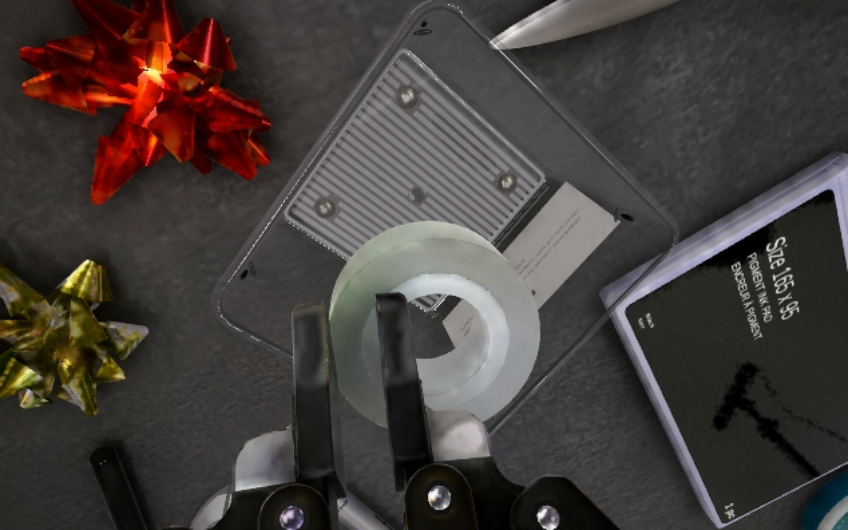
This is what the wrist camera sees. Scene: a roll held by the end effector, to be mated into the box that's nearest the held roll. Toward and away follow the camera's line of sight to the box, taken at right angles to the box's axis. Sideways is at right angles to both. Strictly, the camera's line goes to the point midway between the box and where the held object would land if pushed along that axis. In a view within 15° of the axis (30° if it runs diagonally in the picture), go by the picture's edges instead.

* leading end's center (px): (426, 315)
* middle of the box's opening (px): (457, 273)
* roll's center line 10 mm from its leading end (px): (431, 329)
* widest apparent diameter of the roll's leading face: 190 px
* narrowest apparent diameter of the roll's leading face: 176 px
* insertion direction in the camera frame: [-0.17, -0.48, 0.86]
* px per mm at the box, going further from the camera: 3.2
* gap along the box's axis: 5 mm
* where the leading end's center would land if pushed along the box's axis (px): (423, 306)
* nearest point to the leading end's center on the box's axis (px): (461, 281)
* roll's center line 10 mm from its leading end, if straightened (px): (432, 333)
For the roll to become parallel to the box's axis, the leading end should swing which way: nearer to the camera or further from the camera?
nearer
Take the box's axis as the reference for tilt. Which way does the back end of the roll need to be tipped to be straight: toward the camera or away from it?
The back end needs to be tipped away from the camera.
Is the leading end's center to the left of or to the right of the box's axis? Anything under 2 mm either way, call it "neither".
left
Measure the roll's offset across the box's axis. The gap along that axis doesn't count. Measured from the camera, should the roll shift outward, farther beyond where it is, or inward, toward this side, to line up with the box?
Inward
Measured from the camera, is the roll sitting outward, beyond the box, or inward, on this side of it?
Outward
